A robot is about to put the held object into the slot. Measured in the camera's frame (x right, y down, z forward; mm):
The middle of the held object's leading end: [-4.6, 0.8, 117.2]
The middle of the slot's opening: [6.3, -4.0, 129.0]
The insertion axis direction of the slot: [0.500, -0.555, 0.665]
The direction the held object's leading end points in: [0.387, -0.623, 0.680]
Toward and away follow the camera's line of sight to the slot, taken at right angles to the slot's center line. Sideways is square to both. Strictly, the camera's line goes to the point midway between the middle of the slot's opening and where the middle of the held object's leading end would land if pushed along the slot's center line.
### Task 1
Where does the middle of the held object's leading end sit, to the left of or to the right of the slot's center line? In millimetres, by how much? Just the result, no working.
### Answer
left, 5 mm
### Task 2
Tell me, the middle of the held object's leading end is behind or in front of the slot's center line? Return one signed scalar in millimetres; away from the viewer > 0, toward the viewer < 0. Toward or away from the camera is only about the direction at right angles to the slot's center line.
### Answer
-2
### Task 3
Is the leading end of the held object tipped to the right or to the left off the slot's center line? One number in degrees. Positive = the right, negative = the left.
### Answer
-7
